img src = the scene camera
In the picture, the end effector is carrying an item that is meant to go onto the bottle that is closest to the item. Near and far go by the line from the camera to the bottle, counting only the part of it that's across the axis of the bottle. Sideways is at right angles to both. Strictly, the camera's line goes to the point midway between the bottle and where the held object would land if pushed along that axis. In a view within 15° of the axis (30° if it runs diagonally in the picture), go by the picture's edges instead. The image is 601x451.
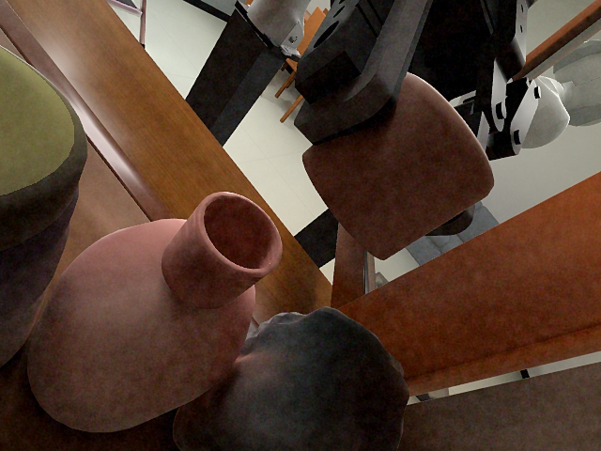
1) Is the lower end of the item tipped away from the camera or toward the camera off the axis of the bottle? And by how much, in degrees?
10° toward

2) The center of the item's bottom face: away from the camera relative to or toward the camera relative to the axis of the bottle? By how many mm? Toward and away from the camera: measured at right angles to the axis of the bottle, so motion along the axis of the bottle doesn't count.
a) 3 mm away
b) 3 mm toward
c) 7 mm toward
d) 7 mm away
a
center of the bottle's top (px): [243, 231]
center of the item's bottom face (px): [346, 204]
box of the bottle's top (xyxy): [196, 191, 282, 275]
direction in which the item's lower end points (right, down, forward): [-0.73, 0.57, 0.37]
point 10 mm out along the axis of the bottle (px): [263, 212]
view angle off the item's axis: 78°
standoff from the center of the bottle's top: 30 mm
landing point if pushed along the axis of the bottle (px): [276, 259]
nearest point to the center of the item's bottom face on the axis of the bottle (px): [309, 167]
